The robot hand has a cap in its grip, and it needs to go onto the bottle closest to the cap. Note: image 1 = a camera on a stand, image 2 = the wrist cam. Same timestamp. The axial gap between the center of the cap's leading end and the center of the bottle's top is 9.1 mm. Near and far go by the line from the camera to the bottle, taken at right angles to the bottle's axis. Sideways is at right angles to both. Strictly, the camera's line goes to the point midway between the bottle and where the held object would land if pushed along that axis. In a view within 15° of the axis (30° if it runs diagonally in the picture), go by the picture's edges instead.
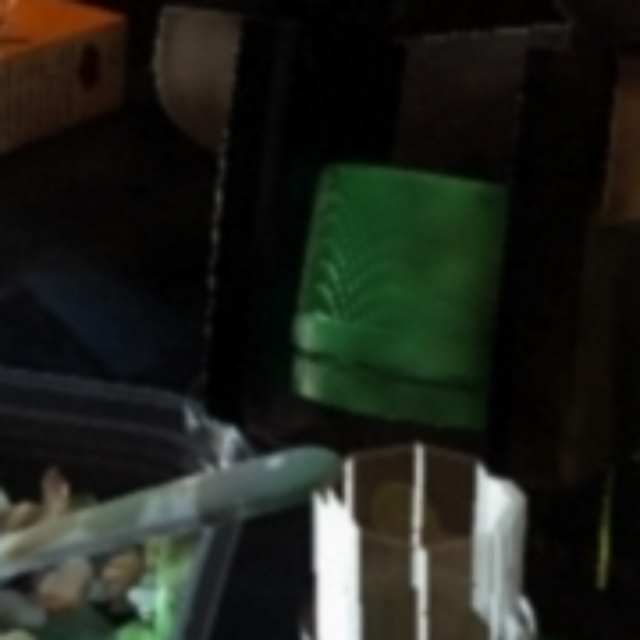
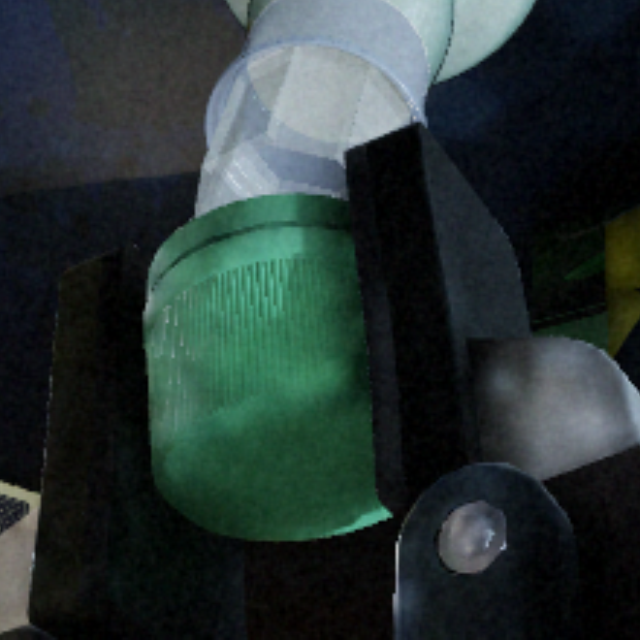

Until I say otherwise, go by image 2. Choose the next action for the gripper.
Tilt the cap's rear end 18 degrees left and 11 degrees closer to the camera, pivoting on its leading end. Then push it straight on.
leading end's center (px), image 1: (420, 407)
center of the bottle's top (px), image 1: (421, 495)
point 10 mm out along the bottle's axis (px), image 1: (425, 401)
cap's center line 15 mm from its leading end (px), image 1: (440, 247)
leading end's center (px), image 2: (279, 275)
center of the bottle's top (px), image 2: (290, 218)
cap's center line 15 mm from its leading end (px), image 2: (294, 414)
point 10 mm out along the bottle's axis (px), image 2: (271, 281)
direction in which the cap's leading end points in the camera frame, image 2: [-0.09, -0.71, 0.70]
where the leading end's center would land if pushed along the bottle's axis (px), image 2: (296, 218)
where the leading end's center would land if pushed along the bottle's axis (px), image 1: (416, 492)
